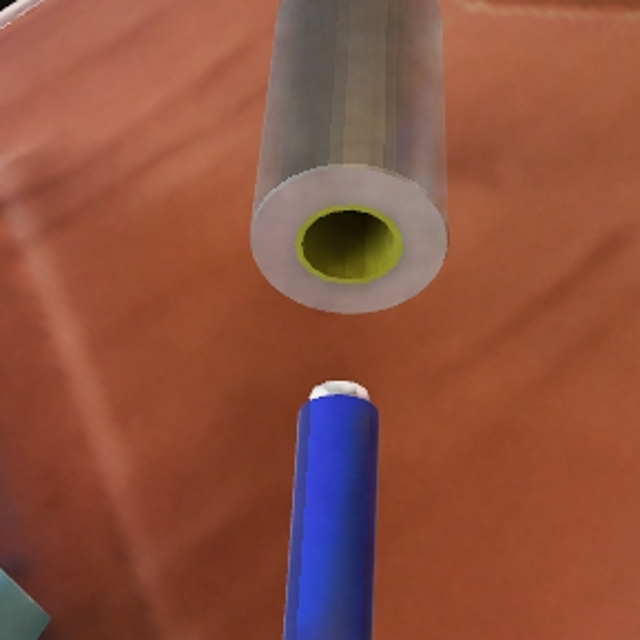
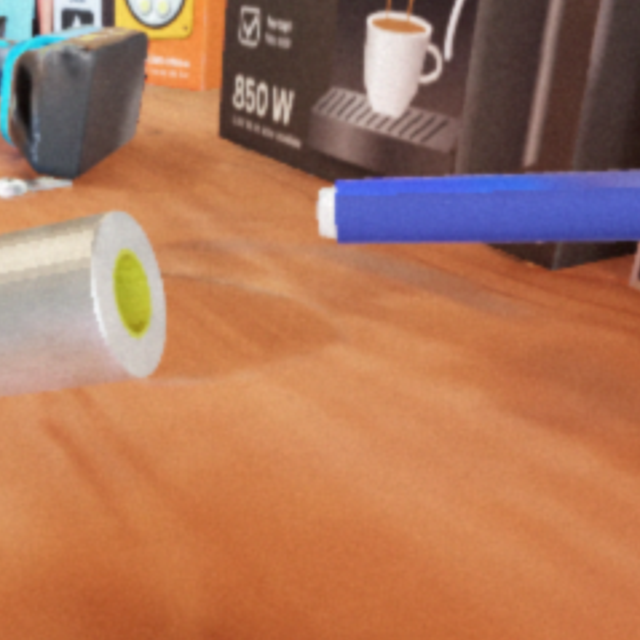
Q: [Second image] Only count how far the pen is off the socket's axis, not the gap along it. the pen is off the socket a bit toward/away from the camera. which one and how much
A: toward, 2.5 mm

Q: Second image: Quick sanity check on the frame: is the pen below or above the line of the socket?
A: Above

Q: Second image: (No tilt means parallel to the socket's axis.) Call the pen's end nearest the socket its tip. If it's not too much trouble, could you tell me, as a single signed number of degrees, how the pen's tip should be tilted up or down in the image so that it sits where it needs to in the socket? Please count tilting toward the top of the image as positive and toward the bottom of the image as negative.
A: -10°

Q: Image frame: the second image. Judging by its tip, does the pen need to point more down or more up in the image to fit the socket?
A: down

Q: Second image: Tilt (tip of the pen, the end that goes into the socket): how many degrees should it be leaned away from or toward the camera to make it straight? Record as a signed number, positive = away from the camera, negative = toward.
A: 2°

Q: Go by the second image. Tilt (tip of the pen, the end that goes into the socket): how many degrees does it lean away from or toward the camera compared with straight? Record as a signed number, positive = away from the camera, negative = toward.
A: -2°

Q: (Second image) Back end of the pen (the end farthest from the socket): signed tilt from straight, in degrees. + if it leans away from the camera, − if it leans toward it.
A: 2°
